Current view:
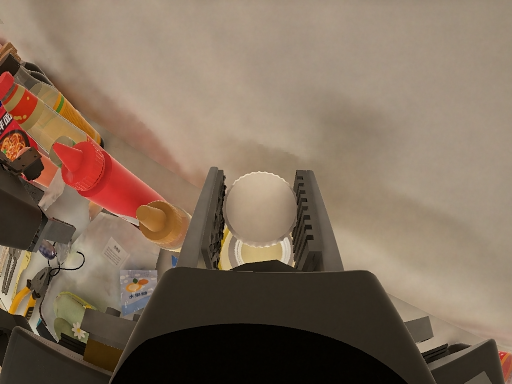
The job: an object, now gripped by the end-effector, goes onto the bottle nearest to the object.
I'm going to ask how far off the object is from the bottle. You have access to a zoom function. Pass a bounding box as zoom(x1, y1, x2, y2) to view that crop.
zoom(160, 120, 380, 340)
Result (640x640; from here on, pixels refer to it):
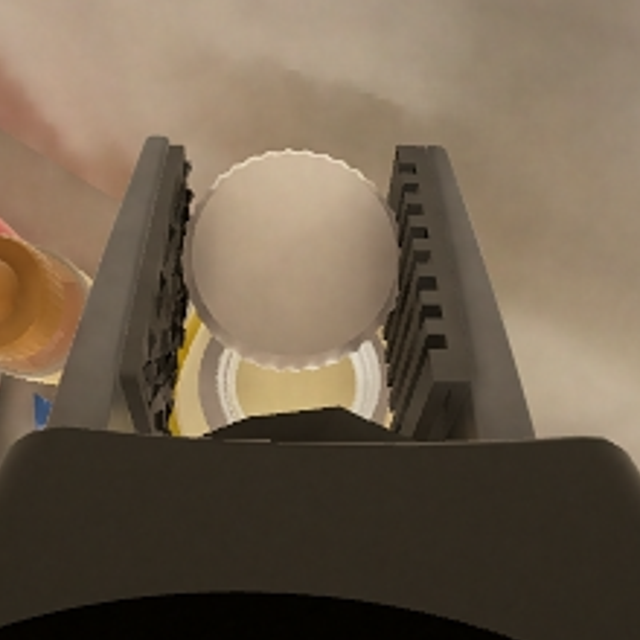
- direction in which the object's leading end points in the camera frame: [-0.02, 0.27, 0.96]
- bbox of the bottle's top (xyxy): [219, 299, 380, 459]
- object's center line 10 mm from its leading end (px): (293,260)
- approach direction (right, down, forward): [-0.03, 0.31, 0.95]
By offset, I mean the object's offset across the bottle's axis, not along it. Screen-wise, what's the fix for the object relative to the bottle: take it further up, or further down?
Take it further down on the screen.
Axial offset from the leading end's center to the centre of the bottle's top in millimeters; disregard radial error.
Unclear when looking along the axis: probably 0 to 8 mm. A look from the side would settle it.
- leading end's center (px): (290,273)
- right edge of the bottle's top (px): (380,378)
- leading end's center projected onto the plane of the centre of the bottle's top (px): (289,279)
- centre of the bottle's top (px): (300,379)
